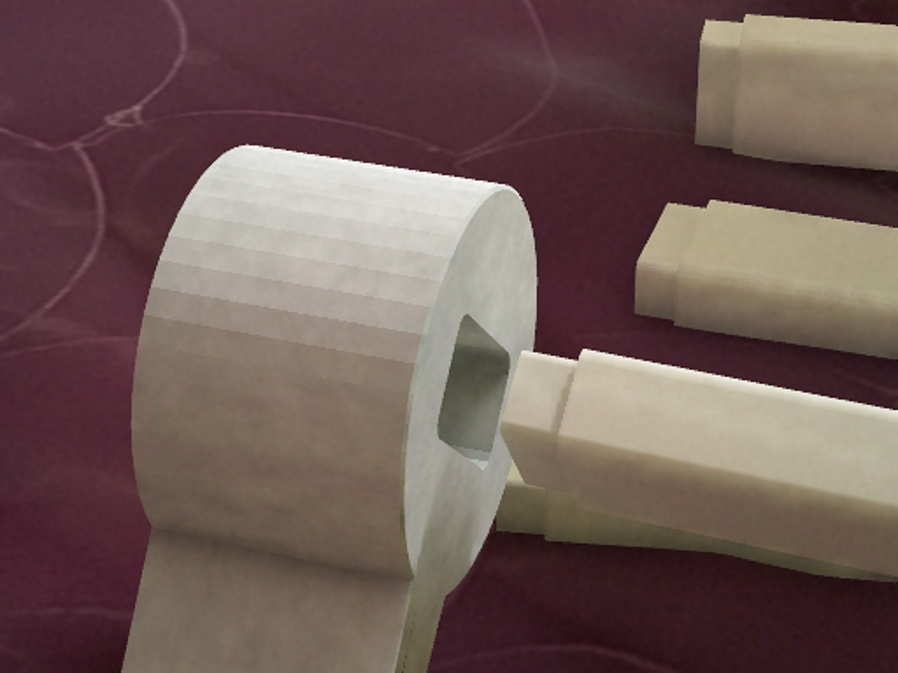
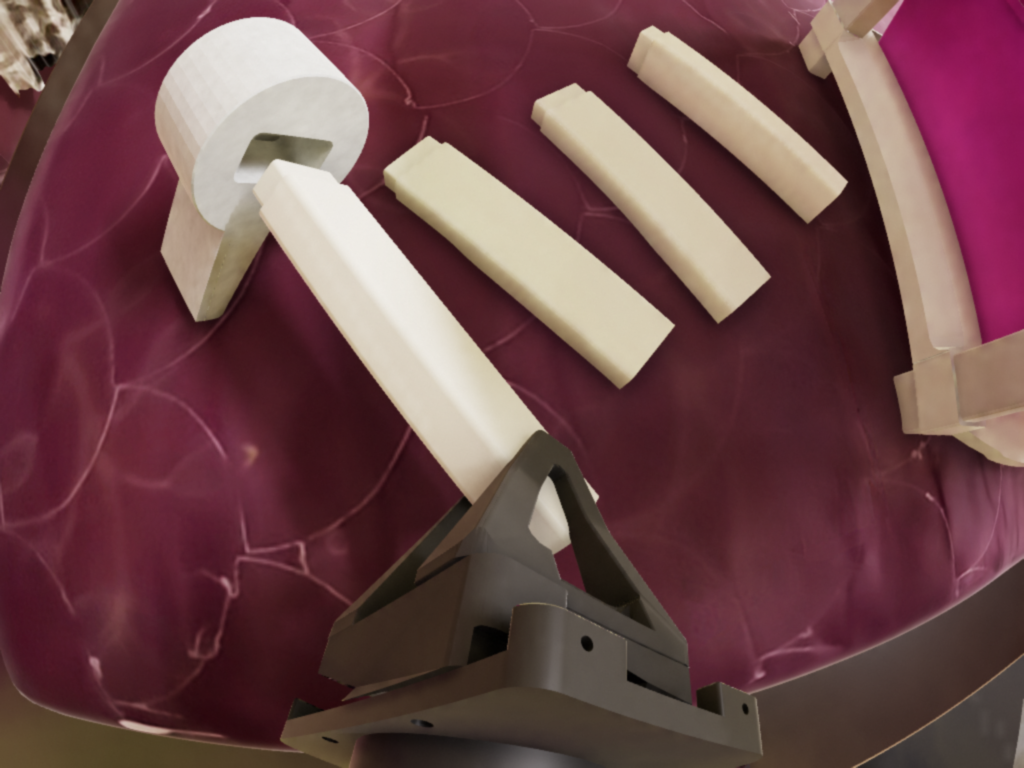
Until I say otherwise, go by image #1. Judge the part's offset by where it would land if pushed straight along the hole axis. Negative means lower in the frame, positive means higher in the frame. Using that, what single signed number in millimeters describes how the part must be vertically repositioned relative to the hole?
+2.9 mm

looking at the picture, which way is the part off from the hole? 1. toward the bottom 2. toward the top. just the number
1

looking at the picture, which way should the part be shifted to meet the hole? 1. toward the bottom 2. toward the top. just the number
2

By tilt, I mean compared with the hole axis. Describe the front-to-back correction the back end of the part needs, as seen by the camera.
Leaning toward the camera

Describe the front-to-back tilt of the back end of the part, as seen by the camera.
Leaning away from the camera

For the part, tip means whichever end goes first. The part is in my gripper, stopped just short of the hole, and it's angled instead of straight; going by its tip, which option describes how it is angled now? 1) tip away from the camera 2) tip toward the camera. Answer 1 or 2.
2
